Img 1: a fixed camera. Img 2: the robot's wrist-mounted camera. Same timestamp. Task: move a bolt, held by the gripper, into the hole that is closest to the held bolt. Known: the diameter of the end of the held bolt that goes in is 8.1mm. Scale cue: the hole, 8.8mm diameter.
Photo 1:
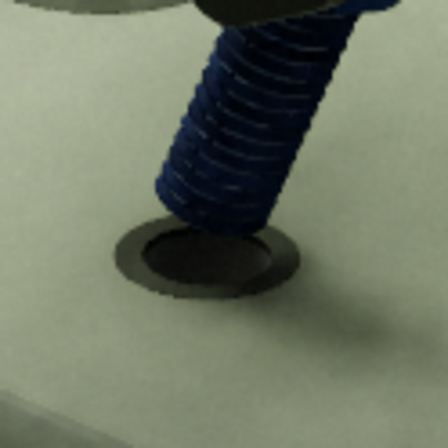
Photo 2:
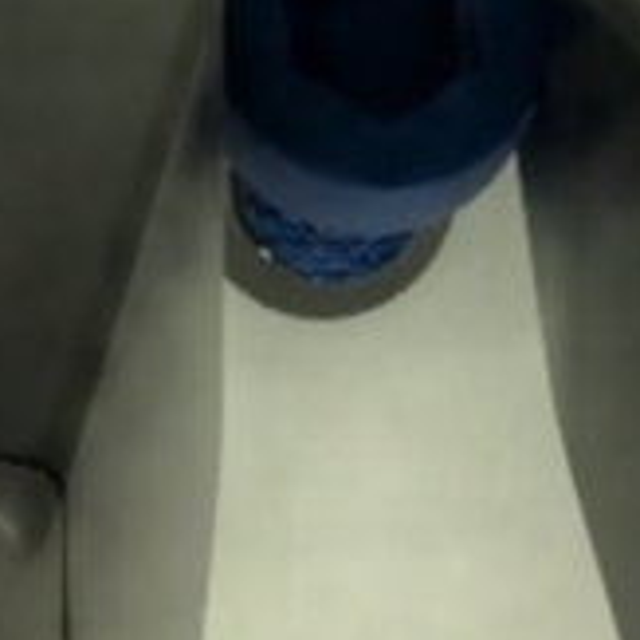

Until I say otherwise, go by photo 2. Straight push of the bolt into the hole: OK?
No. Tilt the bolt's rear end 9° right and 18° toward the bottom of the picture, pivoting on its leading end. Move the bolt 0.5 mm right. Then guide it straight in.
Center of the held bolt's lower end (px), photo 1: (210, 205)
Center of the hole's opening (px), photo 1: (207, 255)
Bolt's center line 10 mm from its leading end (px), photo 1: (262, 85)
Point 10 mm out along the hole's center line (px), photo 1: (209, 122)
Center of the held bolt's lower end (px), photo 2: (330, 190)
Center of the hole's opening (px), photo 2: (323, 177)
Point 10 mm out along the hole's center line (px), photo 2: (376, 199)
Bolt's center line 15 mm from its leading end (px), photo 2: (353, 105)
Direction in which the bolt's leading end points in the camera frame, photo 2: [0.01, 0.41, 0.91]
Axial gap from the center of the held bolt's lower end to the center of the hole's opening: 3.5 mm
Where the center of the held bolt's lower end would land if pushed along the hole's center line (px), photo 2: (312, 182)
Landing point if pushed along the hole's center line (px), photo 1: (209, 251)
